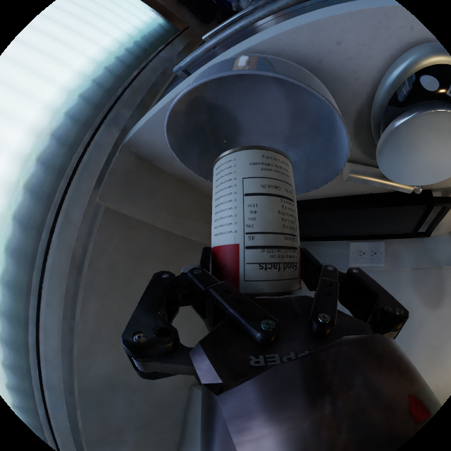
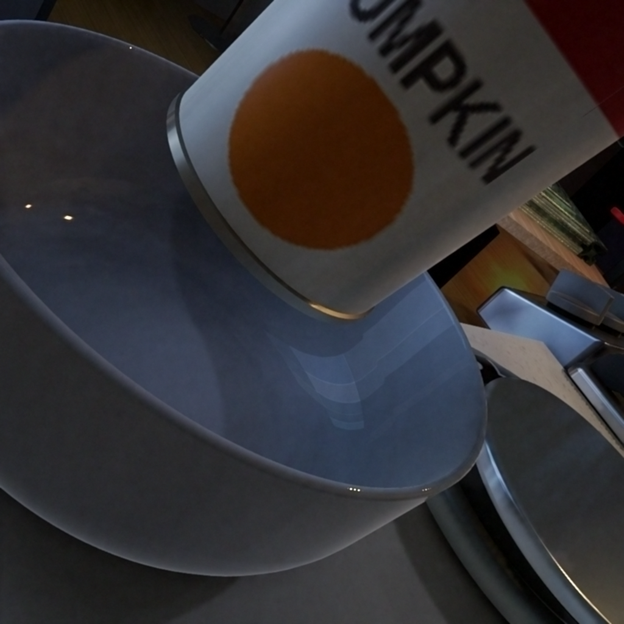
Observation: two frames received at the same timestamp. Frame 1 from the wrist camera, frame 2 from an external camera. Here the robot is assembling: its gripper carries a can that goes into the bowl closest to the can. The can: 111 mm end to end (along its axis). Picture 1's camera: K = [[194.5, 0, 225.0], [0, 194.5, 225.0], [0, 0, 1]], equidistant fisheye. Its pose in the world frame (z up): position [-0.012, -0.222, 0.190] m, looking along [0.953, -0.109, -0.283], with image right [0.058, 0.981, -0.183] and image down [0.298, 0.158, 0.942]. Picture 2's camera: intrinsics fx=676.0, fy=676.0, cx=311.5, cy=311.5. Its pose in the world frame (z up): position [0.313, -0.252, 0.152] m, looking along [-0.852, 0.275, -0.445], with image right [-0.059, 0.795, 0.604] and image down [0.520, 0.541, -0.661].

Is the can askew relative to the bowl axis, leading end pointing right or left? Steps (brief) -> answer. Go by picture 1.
Leading end at (252, 168)
50 mm back along its center line: (255, 219)
If it were straight, that would be at (245, 217)
The difference has a component of 10.1 px right
At about 1.17 px/mm, that's 10.1 / 1.17 = 8.6 mm
Its rear end leans asin(8.6 / 50) = 10° that way, so its leading end points left
Answer: left

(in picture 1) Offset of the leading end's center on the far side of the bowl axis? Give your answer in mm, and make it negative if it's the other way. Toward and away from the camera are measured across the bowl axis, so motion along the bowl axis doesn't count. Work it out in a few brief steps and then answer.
Picture 1: leading end at (252, 168), bowl at (255, 154)
Picture 2: leading end at (279, 204), bowl at (257, 227)
Let g be the gap along the axis, d the offset away from picture 1's camera, and s the offset to the right in picture 1
s ≈ -0.3 mm
In picture 1 it looks 14.6 mm out along the axis: 0.78 g + 0.62 d = 14.6
In picture 2 it looks 8.6 mm out along the axis: 0.91 g - 0.4 d + 0.06 s = 8.6
Solving: g = 12.8 mm, d = 7.5 mm
Answer: 7.5

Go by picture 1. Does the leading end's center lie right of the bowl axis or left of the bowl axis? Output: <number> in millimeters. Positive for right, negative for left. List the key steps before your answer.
Leading end at (252, 168), bowl at (255, 154)
Gap along the axis ≈ 12.7 mm
Pushed straight in, it lands at (254, 158)
Its miss has a component of 0.3 px left
Scale that way ≈ 1.04 px/mm
Offset = 0.3 / 1.04 = 0.3 mm
Answer: -0.3

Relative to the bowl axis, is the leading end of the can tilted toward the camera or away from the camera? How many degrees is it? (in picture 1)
toward, 4 degrees
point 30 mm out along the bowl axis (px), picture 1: (251, 180)
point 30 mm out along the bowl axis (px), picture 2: (321, 147)
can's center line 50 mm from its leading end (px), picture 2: (428, 79)
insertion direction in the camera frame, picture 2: [-0.60, 0.66, 0.45]
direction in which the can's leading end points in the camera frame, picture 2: [-0.73, 0.52, 0.45]
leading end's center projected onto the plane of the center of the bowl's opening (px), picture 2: (253, 237)

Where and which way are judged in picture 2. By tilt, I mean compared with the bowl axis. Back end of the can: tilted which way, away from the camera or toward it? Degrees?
Toward the camera, 2°
